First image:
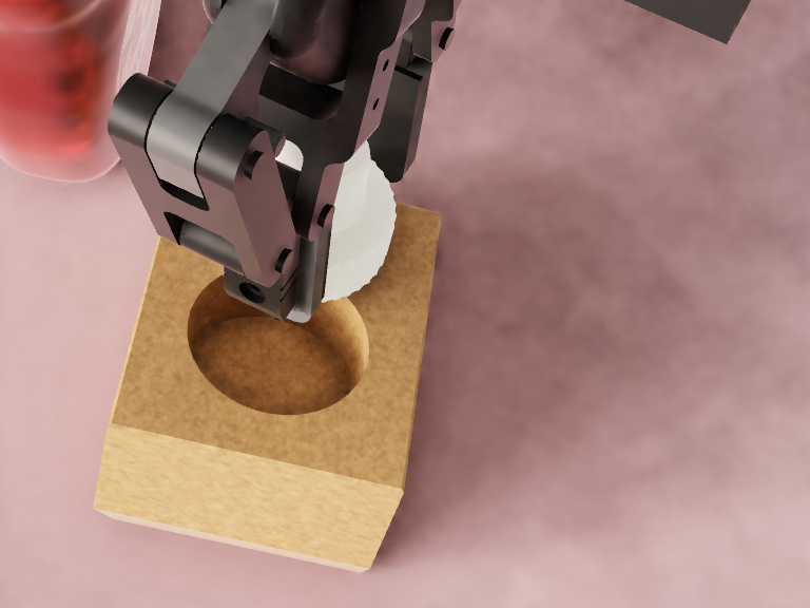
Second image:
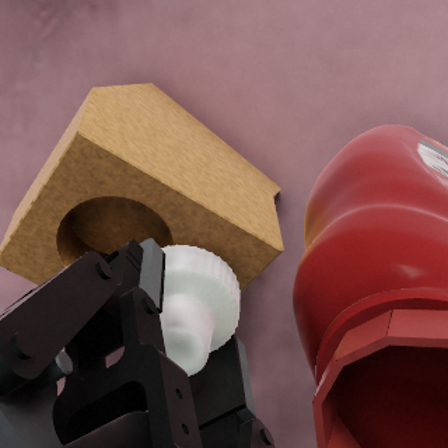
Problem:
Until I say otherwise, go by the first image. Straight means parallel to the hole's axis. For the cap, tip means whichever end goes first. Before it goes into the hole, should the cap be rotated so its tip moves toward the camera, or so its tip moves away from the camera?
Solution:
It should be rotated so its tip moves toward the camera.
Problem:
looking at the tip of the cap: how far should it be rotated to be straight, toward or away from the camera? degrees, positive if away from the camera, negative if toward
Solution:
-5°
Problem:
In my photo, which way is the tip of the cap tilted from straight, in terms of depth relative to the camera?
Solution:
Away from the camera
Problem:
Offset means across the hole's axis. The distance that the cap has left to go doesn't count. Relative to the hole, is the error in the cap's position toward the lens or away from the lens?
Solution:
Away from the lens
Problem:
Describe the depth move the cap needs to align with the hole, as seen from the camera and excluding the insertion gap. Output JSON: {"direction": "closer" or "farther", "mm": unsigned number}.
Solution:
{"direction": "closer", "mm": 30}
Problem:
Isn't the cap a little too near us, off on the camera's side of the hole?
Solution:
No
